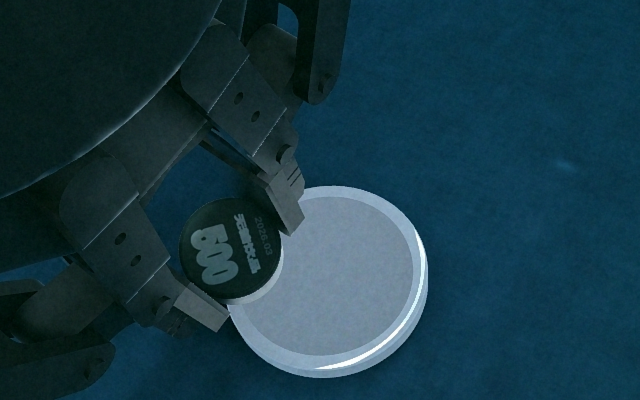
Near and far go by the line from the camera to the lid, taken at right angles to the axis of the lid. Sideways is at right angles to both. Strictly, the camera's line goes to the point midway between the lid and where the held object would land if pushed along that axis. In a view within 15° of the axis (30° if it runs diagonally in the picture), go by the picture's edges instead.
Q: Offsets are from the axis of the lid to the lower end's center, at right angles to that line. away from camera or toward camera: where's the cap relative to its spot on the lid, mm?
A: away from camera, 12 mm
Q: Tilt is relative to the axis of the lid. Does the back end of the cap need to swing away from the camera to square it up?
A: Yes
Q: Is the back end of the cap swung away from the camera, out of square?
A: No
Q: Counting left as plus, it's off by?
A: 23 mm
